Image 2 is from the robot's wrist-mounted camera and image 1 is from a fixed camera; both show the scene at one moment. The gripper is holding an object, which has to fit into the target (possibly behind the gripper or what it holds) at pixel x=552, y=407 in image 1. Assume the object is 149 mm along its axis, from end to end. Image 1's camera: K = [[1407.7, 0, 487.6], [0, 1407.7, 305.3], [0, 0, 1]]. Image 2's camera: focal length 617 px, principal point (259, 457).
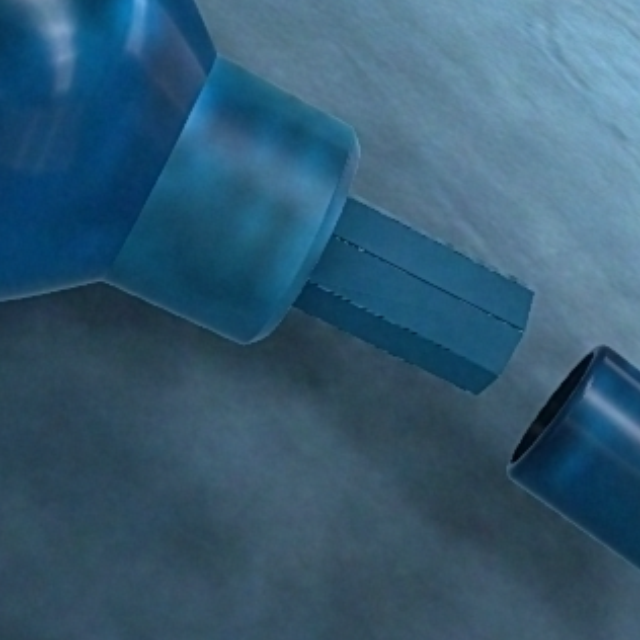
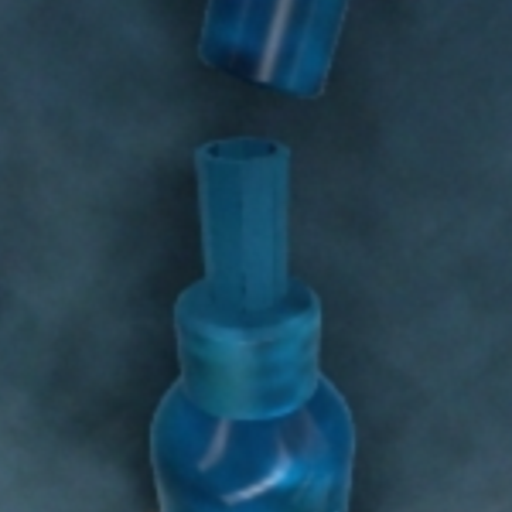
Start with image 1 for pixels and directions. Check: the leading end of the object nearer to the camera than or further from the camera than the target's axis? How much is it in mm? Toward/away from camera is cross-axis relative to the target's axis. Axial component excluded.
1.4 mm nearer
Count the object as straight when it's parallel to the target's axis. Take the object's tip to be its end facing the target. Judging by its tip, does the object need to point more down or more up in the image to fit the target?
down
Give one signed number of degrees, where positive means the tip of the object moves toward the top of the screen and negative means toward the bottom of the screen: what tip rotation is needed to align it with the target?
-10
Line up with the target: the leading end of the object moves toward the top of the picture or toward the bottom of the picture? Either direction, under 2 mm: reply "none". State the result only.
Down
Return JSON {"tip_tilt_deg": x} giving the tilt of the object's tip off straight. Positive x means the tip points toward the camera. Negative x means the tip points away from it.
{"tip_tilt_deg": -14}
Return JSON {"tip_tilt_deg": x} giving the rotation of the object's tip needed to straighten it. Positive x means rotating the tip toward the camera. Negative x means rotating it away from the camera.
{"tip_tilt_deg": 14}
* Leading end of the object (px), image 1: (500, 338)
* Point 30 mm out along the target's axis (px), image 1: (330, 242)
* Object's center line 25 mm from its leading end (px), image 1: (292, 233)
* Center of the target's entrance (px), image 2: (259, 76)
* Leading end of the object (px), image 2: (241, 149)
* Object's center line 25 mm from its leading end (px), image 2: (247, 306)
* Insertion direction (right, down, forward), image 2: [0.28, -0.73, -0.62]
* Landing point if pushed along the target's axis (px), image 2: (258, 80)
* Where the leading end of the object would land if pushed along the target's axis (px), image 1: (568, 388)
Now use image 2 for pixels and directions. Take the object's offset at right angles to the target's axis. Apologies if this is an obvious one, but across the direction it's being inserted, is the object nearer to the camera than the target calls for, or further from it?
nearer
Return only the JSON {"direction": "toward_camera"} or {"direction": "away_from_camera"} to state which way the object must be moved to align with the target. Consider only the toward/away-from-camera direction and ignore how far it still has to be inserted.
{"direction": "away_from_camera"}
